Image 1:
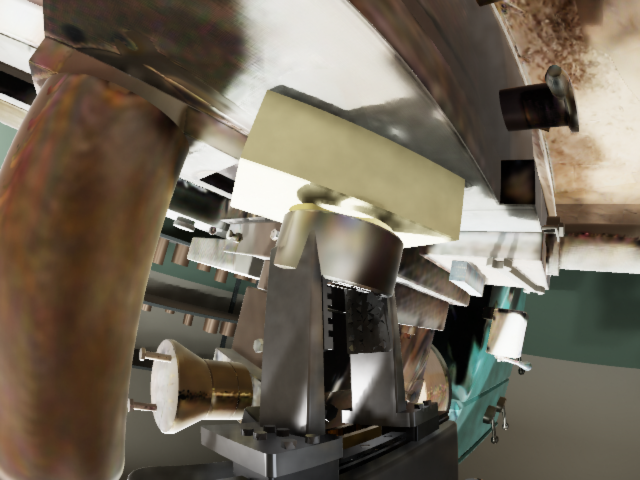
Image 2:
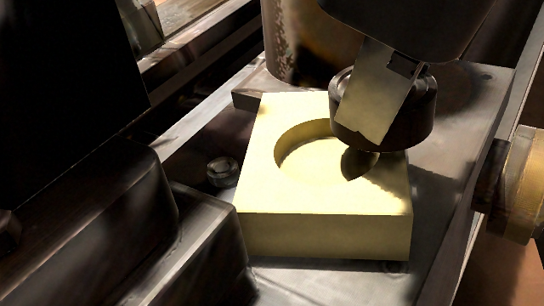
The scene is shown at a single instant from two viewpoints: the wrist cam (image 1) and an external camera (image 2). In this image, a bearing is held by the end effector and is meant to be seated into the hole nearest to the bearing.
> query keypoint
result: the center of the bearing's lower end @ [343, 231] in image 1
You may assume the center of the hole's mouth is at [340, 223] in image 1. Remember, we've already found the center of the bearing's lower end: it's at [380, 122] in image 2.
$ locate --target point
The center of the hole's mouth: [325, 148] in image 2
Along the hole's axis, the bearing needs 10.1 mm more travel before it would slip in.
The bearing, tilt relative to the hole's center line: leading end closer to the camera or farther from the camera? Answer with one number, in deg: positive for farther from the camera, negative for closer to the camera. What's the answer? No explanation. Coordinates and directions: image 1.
-1
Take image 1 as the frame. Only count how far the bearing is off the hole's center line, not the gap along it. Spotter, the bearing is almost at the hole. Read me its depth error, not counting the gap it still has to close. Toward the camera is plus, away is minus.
+28.3 mm
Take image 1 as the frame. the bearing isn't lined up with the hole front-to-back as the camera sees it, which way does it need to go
back, away from the camera
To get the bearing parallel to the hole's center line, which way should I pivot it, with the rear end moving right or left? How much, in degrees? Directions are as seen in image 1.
1° right
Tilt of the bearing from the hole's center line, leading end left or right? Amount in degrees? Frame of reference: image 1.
1° right
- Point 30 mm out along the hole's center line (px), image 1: [326, 281]
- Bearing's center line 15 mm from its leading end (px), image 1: [334, 266]
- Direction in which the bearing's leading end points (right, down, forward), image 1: [0.25, -0.95, 0.18]
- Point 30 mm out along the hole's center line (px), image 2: [322, 99]
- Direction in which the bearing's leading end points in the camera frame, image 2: [0.13, 0.77, 0.62]
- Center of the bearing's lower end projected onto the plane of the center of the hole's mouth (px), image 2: [379, 138]
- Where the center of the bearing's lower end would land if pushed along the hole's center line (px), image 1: [349, 208]
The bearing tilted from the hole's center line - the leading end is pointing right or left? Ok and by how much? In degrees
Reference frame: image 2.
1° right
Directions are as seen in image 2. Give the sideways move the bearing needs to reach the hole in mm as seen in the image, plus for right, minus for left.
-27.3 mm
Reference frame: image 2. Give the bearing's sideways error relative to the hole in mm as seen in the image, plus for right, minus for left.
+27.3 mm
